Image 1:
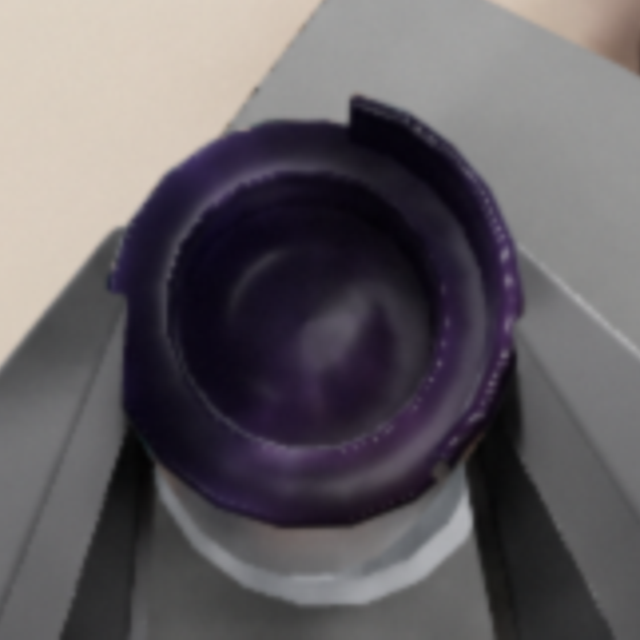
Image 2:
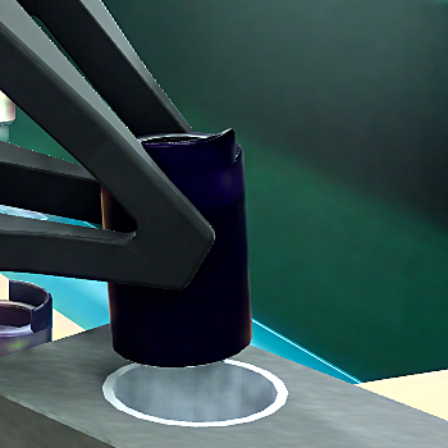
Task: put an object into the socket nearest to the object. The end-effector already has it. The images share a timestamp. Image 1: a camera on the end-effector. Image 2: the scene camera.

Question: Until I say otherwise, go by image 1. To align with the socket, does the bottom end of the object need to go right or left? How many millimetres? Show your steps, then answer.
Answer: Leading end at [301, 412], socket at [322, 403]
Gap along the axis ≈ 9.9 mm
Pushed straight in, it lands at [303, 436]
Its miss has a component of 19.8 px left
Scale that way ≈ 8.97 px/mm
Offset = 19.8 / 8.97 = 2.2 mm
Answer: 2.2 mm right
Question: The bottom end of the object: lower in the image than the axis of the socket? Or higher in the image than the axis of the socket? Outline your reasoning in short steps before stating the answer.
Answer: Leading end at [301, 412], socket at [322, 403]
Gap along the axis ≈ 9.9 mm
Pushed straight in, it lands at [303, 436]
Its miss has a component of 32.9 px toward the bottom of the picture
Scale that way ≈ 9.36 px/mm
Offset = 32.9 / 9.36 = 3.5 mm
Answer: lower
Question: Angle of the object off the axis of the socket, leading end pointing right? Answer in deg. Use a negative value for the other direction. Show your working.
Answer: Leading end at [301, 412]
30 mm back along its center line: [304, 345]
If it were straight, that would be at [293, 316]
The difference has a component of 10.0 px right
At about 11.88 px/mm, that's 10.0 / 11.88 = 0.8 mm
Its upper end leans asin(0.8 / 30) = 2° that way, so its leading end points left
Answer: -2
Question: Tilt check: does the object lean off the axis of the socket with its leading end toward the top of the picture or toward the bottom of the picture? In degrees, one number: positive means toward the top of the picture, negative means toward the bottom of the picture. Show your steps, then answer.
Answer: Leading end at [301, 412]
30 mm back along its center line: [304, 345]
If it were straight, that would be at [293, 316]
The difference has a component of 28.6 px toward the bottom of the picture
At about 11.89 px/mm, that's 28.6 / 11.89 = 2.4 mm
Its upper end leans asin(2.4 / 30) = 5° that way, so its leading end points toward the top of the picture
Answer: +5
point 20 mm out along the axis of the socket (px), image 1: [320, 348]
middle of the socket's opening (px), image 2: [194, 389]
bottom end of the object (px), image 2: [182, 342]
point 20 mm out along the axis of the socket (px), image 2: [197, 303]
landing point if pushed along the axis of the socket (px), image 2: [180, 384]
